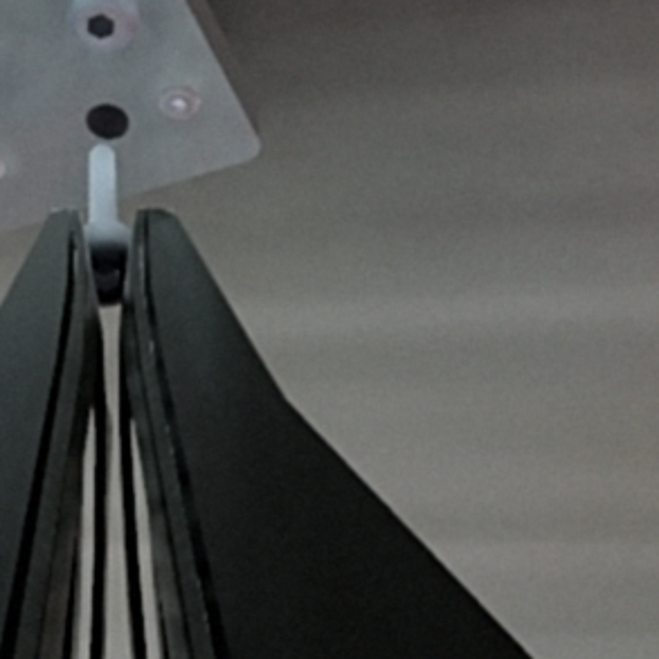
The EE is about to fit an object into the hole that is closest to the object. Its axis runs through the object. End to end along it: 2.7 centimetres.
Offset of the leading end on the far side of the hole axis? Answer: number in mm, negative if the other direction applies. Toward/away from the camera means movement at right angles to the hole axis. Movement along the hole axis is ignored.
-2.8
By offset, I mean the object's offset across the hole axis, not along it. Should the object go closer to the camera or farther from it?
Farther
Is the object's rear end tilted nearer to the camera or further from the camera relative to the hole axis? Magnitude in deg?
14.4° nearer
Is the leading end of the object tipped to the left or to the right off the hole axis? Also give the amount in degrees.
5.6° left
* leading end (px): [101, 153]
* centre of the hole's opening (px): [107, 121]
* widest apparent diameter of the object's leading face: 25 px
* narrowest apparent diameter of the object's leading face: 23 px
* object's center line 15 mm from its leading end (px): [103, 214]
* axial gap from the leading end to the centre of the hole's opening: 10.1 mm
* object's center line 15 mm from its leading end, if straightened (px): [85, 238]
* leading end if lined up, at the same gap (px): [98, 169]
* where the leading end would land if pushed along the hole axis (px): [111, 106]
